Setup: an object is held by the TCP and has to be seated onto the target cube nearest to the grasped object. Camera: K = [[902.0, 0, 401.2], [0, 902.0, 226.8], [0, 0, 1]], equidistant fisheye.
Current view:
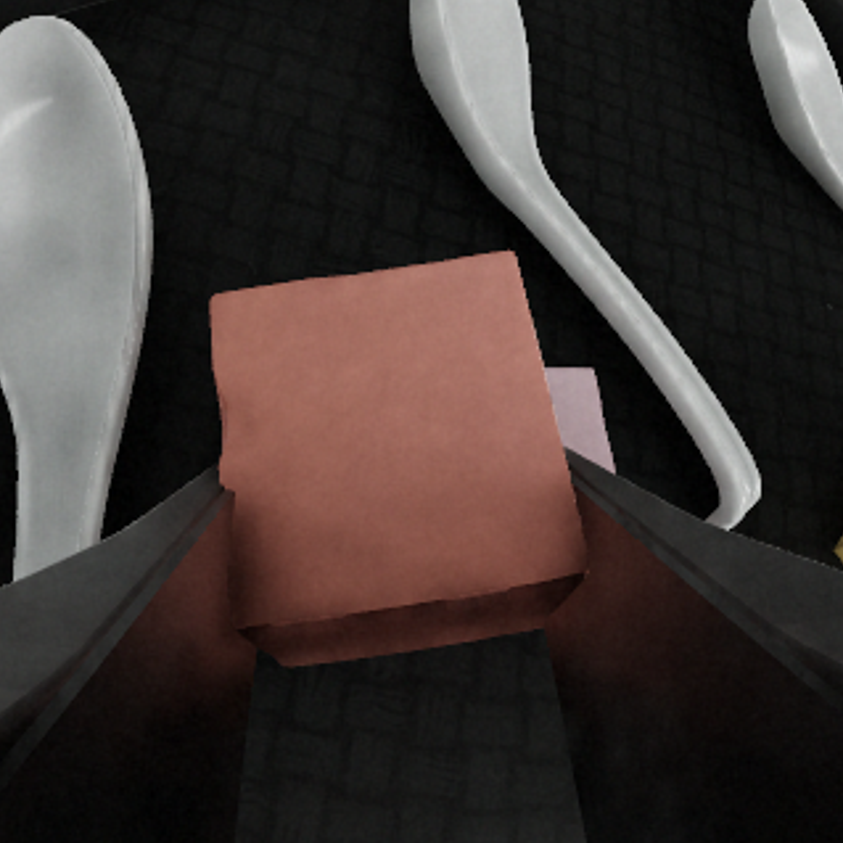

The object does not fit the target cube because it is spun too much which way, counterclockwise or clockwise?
counterclockwise
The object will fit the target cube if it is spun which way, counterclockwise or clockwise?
clockwise
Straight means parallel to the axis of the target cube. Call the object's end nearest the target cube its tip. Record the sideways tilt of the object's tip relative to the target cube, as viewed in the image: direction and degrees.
Right, 20.3°
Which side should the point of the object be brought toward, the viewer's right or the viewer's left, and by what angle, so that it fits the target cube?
The viewer's left, 20.3°
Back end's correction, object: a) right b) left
a
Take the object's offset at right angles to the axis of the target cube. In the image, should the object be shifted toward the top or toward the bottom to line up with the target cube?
Toward the top
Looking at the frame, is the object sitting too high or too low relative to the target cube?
Too low
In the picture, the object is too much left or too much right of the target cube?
Too much left
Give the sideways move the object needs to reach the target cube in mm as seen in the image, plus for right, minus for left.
+22.3 mm
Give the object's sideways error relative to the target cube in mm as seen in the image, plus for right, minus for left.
-22.3 mm
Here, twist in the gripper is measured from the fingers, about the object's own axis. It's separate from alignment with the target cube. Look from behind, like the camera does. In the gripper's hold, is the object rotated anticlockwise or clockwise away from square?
It's rotated anticlockwise by 7.1 degrees.
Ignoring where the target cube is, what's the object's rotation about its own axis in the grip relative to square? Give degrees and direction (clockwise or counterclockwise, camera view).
7.1° counterclockwise
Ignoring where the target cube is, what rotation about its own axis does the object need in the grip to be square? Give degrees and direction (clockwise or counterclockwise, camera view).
7.1° clockwise
